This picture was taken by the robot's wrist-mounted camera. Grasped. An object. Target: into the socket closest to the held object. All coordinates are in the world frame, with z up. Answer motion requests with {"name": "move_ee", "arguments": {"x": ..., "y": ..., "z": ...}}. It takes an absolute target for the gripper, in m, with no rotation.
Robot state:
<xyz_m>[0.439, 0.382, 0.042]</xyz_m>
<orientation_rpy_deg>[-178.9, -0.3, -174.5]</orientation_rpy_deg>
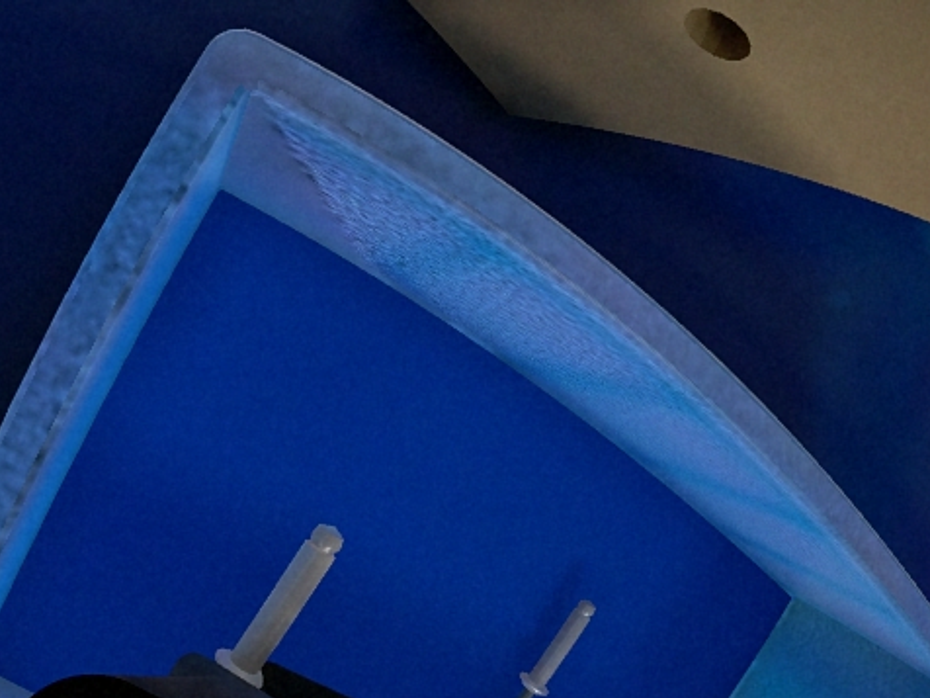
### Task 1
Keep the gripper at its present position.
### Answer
{"name": "move_ee", "arguments": {"x": 0.439, "y": 0.382, "z": 0.042}}
